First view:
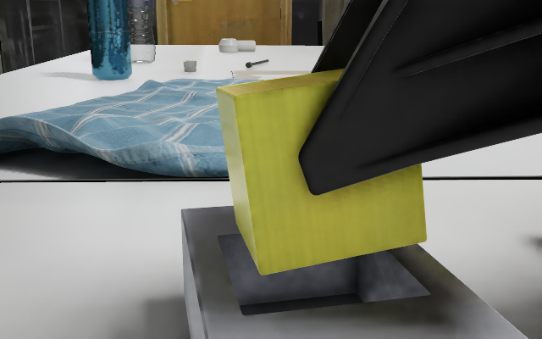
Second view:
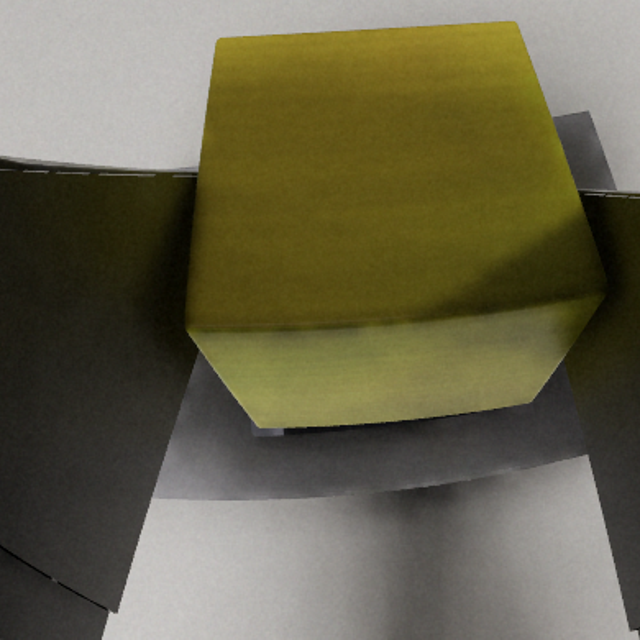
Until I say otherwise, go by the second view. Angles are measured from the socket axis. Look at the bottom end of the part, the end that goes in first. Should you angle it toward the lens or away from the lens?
away

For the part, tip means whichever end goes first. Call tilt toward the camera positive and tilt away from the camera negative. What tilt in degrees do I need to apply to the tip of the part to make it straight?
-6°

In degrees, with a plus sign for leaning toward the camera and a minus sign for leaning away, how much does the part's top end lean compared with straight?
-6°

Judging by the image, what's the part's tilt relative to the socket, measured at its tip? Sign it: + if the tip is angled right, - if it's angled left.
-6°

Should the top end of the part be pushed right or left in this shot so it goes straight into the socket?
Left.

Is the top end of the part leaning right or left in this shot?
Right.

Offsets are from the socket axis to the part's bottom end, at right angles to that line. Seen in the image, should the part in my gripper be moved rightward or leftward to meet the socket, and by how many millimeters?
Leftward, 2 mm

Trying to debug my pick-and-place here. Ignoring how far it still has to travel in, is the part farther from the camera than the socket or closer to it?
Closer

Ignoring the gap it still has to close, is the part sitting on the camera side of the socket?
Yes
